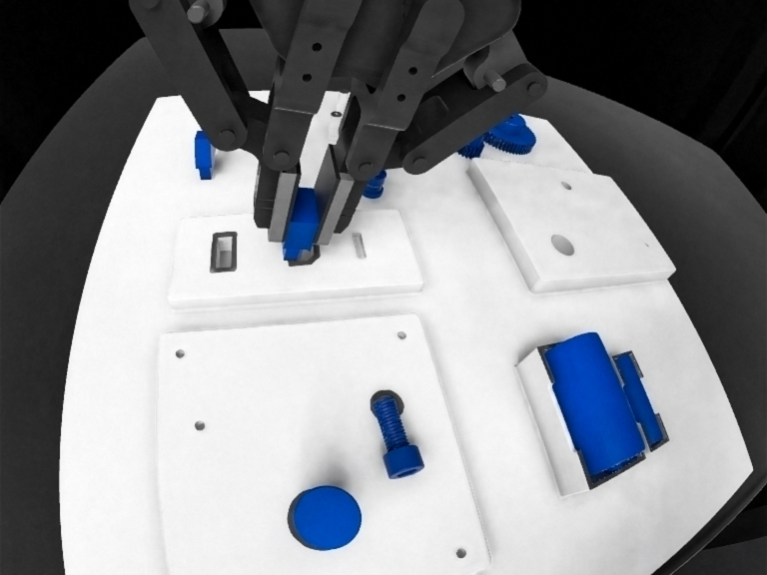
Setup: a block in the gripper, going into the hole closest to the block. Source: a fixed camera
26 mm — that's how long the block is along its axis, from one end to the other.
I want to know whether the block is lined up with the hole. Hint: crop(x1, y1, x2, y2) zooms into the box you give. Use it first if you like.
crop(230, 170, 350, 290)
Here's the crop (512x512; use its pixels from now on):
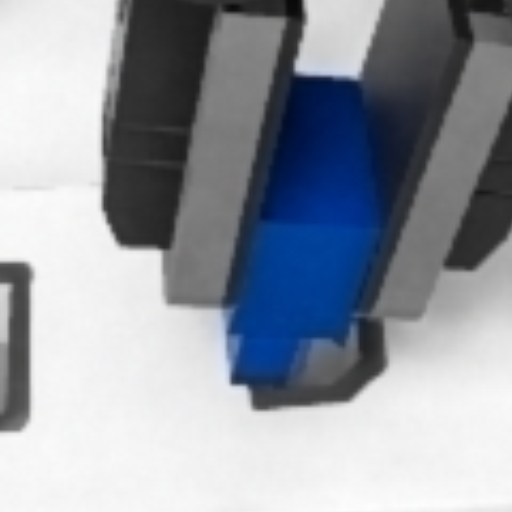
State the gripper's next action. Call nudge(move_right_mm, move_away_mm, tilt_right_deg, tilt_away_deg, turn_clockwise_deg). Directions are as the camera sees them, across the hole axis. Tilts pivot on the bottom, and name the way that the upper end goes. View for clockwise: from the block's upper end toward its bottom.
nudge(5.4, 5.0, -9, 0, 0)
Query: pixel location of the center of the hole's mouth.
(310,322)
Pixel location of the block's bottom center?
(261,324)
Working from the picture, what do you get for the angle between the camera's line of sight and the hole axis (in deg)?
42°
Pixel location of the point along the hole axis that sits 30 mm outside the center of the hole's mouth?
(324,118)
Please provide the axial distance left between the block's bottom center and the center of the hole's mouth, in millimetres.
5 mm
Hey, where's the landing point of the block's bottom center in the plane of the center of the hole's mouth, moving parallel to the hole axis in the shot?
(260,355)
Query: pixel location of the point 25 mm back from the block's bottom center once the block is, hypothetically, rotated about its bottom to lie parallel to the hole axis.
(266,150)
